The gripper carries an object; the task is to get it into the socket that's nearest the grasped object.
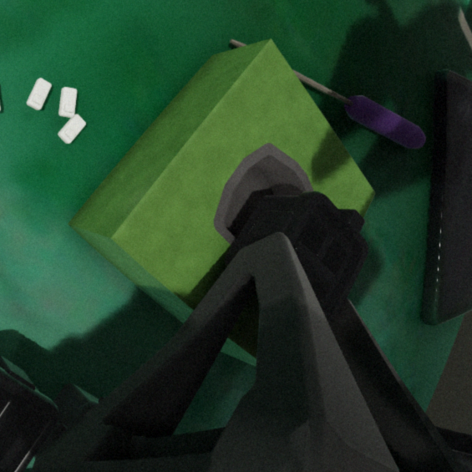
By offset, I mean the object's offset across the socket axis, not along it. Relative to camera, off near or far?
Near
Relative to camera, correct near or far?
Far
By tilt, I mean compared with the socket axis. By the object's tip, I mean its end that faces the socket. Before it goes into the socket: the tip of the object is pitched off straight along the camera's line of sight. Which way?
Away from the lens
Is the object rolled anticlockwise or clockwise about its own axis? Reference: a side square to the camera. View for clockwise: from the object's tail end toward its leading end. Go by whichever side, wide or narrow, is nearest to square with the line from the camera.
Clockwise
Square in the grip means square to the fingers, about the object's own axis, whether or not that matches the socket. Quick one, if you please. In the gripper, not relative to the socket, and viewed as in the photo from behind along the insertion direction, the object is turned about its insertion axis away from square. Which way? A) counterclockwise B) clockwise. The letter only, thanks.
A
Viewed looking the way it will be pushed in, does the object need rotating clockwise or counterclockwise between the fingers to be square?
clockwise
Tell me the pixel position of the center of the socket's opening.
[272, 216]
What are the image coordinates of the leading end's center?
[270, 251]
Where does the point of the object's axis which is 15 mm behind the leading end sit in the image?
[304, 256]
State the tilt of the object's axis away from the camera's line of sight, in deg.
40 degrees
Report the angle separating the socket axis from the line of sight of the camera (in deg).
44 degrees
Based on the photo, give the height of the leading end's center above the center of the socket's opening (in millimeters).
1.8 mm
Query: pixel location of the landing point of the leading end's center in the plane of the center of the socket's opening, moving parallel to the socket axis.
[266, 251]
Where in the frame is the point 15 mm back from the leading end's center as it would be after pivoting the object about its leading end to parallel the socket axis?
[306, 257]
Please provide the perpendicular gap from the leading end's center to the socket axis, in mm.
11.2 mm
